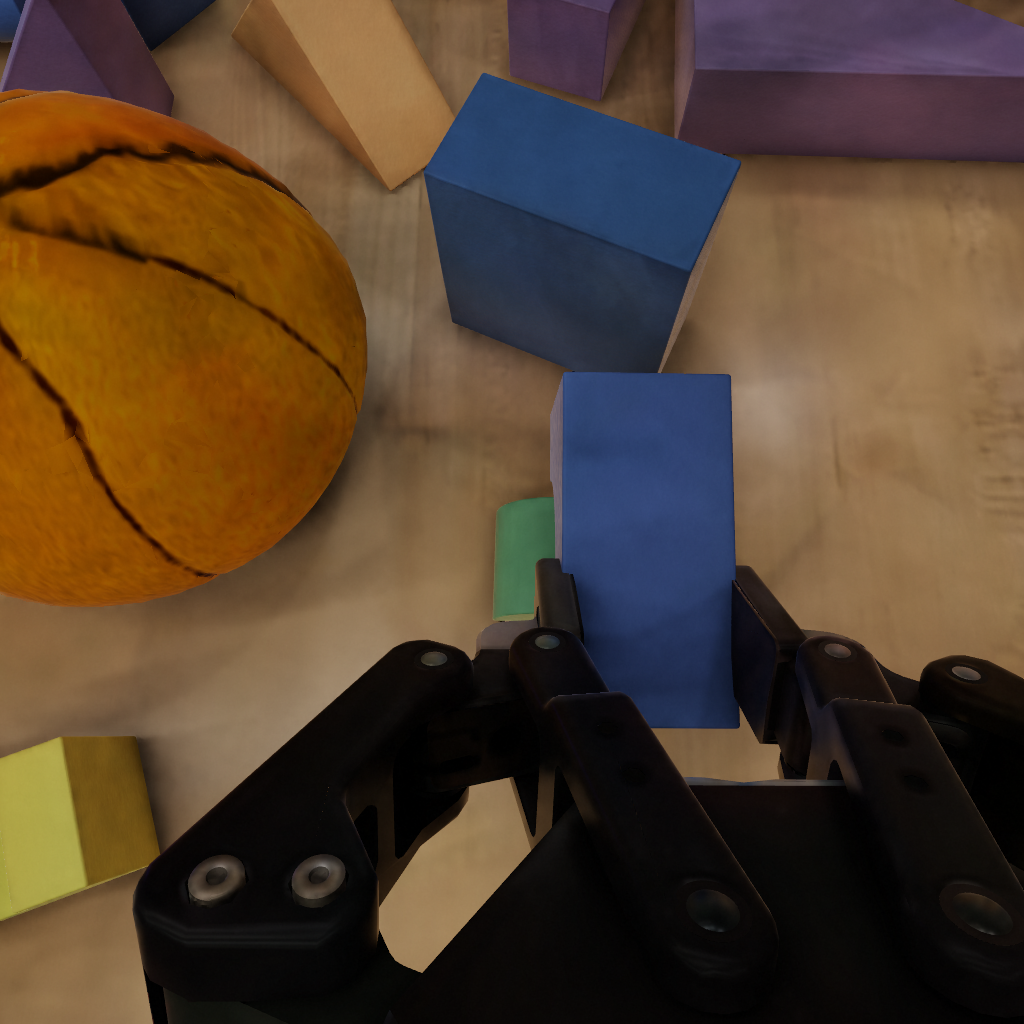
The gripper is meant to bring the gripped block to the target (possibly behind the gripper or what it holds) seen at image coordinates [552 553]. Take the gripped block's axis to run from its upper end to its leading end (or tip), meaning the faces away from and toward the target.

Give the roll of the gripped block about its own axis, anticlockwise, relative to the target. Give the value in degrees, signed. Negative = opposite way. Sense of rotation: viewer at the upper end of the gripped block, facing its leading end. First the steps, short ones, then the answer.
Across its leading end, its midline runs from (618, 414) to (620, 701)
Matched to the target, that would run from (619, 414) to (619, 701)
So it's rolled about 0°
Answer: 0
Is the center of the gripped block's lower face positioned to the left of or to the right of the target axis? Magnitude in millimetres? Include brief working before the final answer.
Leading end at (619, 554), target at (552, 553)
Gap along the axis ≈ 25.3 mm
Pushed straight on, it lands at (610, 574)
Its miss has a component of 57.0 px to the right
Scale that way ≈ 3.41 px/mm
Offset = 57.0 / 3.41 = 16.7 mm
Answer: Right, 16.7 mm
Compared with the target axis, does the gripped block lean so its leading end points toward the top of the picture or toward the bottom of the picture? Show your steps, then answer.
Leading end at (619, 554)
30 mm back along its center line: (642, 548)
If it were straight, that would be at (634, 523)
The difference has a component of 24.0 px toward the bottom of the picture
At about 4.38 px/mm, that's 24.0 / 4.38 = 5.5 mm
Its upper end leans asin(5.5 / 30) = 11° that way, so its leading end points toward the top of the picture
Answer: Up
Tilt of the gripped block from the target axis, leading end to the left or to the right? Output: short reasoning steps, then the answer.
Leading end at (619, 554)
30 mm back along its center line: (642, 548)
If it were straight, that would be at (634, 523)
The difference has a component of 7.7 px to the right
At about 4.55 px/mm, that's 7.7 / 4.55 = 1.7 mm
Its upper end leans asin(1.7 / 30) = 3° that way, so its leading end points to the left
Answer: Left
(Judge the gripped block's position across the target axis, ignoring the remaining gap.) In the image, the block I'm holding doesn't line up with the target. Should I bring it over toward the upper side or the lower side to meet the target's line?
upper
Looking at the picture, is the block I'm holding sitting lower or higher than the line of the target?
lower
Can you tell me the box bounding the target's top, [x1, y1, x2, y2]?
[532, 496, 572, 612]
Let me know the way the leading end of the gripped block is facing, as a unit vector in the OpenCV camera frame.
[-0.03, 0.11, 0.99]
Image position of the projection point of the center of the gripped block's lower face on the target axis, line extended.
(554, 530)
